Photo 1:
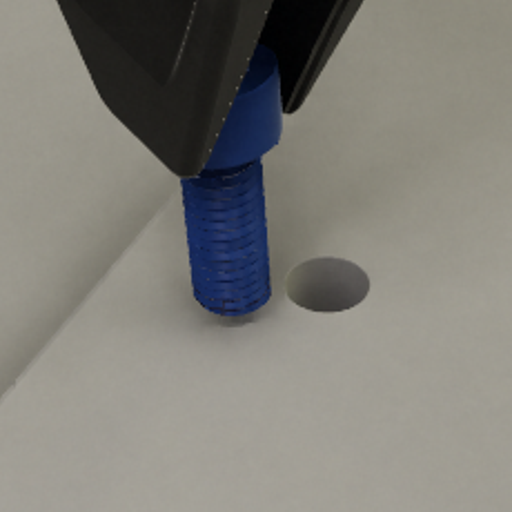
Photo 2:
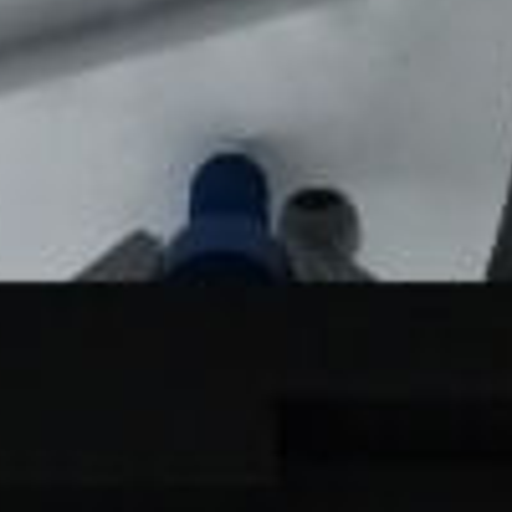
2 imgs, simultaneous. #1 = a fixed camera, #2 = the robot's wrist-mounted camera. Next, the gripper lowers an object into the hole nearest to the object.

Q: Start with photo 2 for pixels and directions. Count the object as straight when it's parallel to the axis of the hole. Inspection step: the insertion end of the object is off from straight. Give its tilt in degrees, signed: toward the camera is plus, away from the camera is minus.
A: -3°
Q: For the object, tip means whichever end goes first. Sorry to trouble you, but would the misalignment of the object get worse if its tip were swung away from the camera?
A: Yes
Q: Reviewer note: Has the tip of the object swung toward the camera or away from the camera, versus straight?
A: The tip has swung 3° away from the camera.
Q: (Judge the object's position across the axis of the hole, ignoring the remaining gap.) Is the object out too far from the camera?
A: No
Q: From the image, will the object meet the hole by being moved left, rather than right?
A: No
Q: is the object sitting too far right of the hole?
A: no
